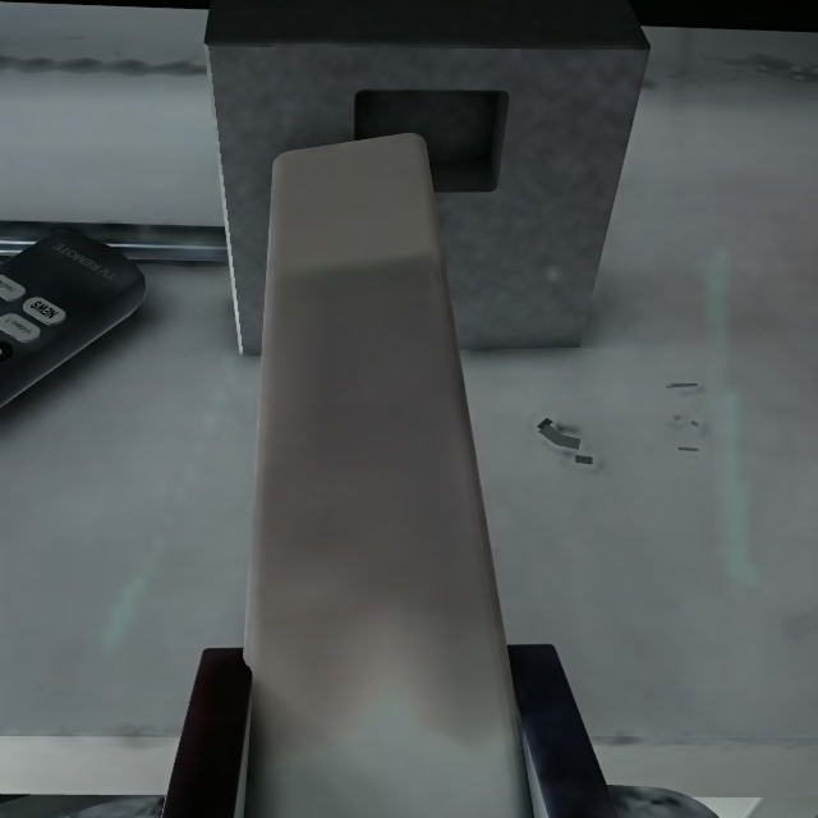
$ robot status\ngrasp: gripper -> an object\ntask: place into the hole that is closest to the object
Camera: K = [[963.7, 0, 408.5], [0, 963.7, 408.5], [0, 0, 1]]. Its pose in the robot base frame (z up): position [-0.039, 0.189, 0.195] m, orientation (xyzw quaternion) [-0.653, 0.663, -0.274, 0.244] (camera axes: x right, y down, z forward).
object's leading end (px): (357, 189)
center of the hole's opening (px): (429, 143)
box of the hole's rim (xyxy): [354, 89, 510, 192]
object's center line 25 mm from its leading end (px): (359, 253)
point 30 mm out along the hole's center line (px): (441, 217)
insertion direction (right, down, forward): [-0.07, -0.73, 0.68]
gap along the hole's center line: 16.4 mm
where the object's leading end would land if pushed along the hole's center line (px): (355, 150)
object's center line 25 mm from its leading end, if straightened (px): (361, 257)
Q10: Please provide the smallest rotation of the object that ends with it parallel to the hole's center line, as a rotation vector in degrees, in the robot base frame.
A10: [0, -2, 1]
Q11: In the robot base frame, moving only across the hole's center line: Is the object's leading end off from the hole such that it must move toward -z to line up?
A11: no
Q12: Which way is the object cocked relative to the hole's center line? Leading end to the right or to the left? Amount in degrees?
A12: 0.7° right
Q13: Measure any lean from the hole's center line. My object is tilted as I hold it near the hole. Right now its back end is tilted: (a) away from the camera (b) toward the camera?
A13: b
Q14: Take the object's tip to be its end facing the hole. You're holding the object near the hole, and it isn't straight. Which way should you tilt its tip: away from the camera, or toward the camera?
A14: toward
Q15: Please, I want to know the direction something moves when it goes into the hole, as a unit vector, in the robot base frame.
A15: [1.00, 0.04, 0.00]
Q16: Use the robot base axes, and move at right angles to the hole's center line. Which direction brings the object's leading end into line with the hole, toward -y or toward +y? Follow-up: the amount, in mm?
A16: 17.9 mm -y
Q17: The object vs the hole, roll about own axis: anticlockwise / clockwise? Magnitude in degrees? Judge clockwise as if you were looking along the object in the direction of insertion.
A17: 10.3° anticlockwise
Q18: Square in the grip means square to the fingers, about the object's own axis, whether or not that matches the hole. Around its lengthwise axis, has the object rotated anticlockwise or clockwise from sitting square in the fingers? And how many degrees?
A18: 10.8° anticlockwise
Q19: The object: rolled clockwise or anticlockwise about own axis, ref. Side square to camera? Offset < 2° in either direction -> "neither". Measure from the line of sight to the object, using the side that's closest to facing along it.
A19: anticlockwise
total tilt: 2.5°
